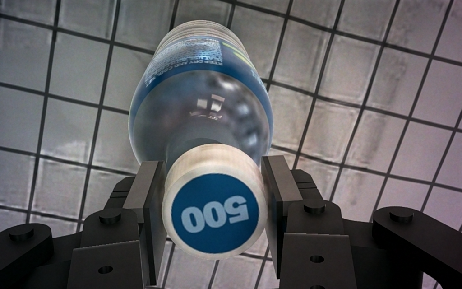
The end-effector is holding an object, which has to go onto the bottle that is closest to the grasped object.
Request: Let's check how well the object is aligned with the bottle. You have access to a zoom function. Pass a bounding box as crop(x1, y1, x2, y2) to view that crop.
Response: crop(110, 99, 300, 289)
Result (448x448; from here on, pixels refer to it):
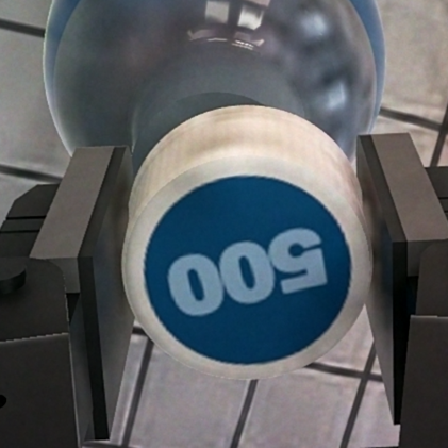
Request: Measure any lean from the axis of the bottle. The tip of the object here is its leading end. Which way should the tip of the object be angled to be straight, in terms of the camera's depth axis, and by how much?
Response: Toward the camera, 2°
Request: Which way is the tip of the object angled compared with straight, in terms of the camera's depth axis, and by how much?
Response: Away from the camera, 2°
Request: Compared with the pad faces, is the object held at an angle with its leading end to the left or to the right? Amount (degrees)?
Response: 0 degrees
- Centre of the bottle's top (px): (216, 173)
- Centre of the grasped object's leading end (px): (246, 217)
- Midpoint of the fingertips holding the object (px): (247, 226)
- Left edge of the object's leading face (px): (128, 220)
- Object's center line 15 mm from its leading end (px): (247, 265)
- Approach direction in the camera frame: [-0.06, -0.34, 0.94]
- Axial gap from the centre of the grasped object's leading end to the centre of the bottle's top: 14.9 mm
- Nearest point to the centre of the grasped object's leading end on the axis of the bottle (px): (217, 217)
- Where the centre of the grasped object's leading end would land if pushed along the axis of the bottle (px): (243, 173)
